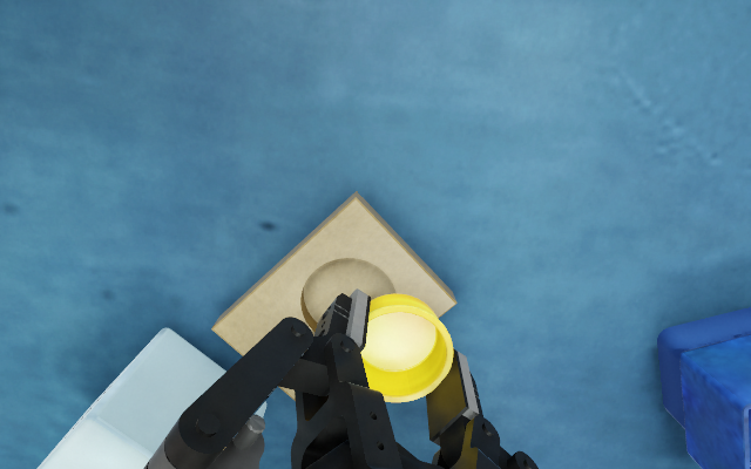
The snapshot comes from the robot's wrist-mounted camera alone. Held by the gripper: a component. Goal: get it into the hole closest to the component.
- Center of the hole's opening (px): [349, 303]
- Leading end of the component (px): [395, 333]
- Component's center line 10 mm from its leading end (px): [396, 345]
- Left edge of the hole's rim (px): [300, 304]
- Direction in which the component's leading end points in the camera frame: [-0.02, -0.30, 0.95]
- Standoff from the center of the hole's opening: 12.8 mm
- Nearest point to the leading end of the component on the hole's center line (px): [347, 315]
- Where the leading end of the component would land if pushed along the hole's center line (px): [393, 320]
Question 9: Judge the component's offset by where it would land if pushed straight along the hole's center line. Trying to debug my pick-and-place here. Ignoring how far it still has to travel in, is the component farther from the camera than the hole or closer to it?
Farther
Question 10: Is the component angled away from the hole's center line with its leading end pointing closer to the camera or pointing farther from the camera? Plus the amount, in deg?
0 deg
